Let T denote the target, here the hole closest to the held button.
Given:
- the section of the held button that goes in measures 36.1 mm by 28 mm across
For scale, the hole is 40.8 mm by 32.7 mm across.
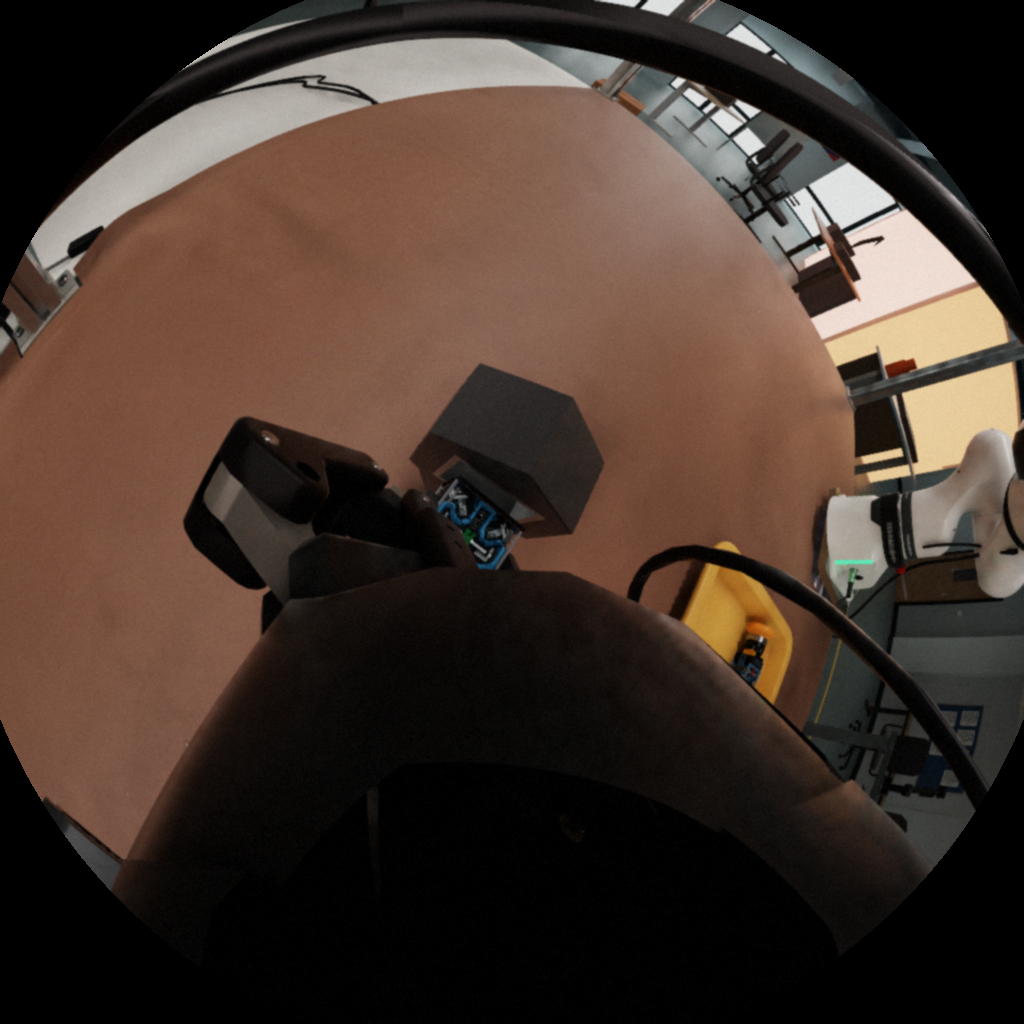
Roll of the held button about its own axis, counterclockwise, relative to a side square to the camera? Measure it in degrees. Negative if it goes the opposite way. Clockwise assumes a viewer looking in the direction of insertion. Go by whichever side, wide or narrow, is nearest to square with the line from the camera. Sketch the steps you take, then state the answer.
Across its leading end, its midline runs from (450, 478) to (512, 528)
Square to the camera, that would run from (448, 480) to (515, 527)
So it's rolled about 14° clockwise
Answer: -14
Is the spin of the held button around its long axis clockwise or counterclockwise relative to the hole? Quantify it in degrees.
Clockwise, 1°
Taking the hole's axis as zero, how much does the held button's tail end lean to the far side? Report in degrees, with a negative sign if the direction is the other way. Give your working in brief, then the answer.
Leading end at (482, 504)
10 mm back along its center line: (469, 522)
If it were straight, that would be at (471, 523)
The difference has a component of 0.3 px to the far side
At about 0.56 px/mm, that's 0.3 / 0.56 = 0.5 mm
Its tail end leans asin(0.5 / 10) = 3° that way, so its leading end points to the near side
Answer: +3
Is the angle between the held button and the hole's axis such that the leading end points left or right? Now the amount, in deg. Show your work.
Leading end at (482, 504)
10 mm back along its center line: (469, 522)
If it were straight, that would be at (471, 523)
The difference has a component of 2.2 px left
At about 2.31 px/mm, that's 2.2 / 2.31 = 1.0 mm
Its tail end leans asin(1.0 / 10) = 6° that way, so its leading end points right
Answer: Right, 6°
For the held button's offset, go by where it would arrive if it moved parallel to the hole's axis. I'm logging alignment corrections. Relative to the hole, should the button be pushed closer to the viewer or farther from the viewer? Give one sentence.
It should be pushed farther from the viewer.
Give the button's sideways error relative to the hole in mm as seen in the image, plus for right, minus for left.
+0.9 mm
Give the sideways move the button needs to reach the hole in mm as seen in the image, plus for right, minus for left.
-0.9 mm
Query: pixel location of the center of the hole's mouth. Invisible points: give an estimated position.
(485, 494)
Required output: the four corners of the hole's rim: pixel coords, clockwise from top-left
(438, 476), (459, 460), (537, 515), (505, 522)
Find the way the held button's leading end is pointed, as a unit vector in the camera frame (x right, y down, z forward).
[0.54, -0.79, 0.28]
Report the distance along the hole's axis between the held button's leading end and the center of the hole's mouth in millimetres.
5.5 mm
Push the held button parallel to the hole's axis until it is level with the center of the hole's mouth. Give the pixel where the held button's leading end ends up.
(487, 493)
